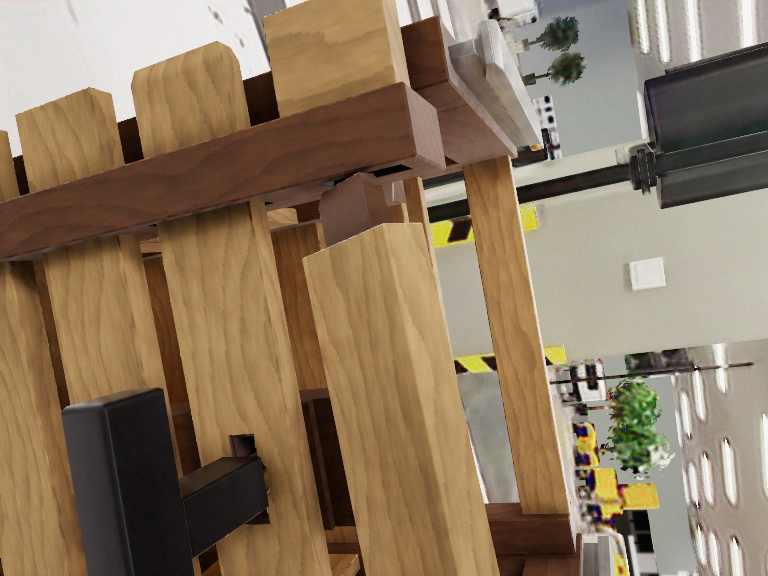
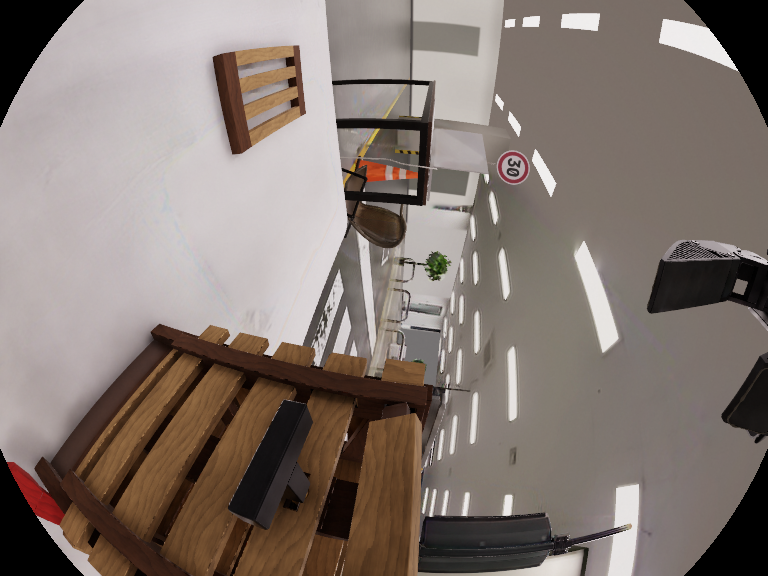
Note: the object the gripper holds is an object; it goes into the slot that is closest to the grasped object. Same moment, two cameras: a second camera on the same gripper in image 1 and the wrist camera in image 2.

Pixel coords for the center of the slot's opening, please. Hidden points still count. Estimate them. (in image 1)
(365, 176)

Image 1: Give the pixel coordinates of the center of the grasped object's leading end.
(346, 182)

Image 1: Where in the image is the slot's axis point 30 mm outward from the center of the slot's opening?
(394, 344)

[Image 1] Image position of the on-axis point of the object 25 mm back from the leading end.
(377, 327)

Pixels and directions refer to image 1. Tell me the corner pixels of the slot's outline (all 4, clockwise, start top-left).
(321, 184), (398, 165), (408, 169), (334, 187)

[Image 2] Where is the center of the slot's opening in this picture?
(400, 410)

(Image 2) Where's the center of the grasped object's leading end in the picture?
(396, 406)

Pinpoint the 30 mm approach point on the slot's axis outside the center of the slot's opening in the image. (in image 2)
(390, 464)

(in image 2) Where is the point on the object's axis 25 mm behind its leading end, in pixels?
(392, 449)

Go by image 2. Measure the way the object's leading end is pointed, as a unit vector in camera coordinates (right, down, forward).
[0.10, -0.43, 0.90]

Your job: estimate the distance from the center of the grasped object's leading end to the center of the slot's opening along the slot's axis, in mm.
1.0

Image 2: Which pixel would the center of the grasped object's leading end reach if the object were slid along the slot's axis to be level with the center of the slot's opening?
(397, 404)

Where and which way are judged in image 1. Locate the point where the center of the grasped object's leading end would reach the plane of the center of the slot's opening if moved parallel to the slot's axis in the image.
(345, 176)

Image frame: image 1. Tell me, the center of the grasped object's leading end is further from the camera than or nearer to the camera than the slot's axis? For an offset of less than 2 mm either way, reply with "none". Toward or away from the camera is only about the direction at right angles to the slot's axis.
nearer

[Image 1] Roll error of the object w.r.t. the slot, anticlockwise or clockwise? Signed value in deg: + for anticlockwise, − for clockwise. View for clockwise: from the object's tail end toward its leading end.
26

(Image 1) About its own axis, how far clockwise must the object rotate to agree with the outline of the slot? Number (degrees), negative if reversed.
26

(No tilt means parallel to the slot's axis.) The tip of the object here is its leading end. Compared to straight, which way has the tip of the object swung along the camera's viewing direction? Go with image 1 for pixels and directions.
Away from the camera

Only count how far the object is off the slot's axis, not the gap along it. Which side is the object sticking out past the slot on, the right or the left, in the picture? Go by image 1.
left

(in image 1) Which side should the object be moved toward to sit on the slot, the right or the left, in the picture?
right

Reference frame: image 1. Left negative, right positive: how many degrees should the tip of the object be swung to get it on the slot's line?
2°

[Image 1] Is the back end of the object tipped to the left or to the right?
right

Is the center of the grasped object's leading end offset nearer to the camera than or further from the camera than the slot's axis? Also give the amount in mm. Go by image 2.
4.4 mm nearer
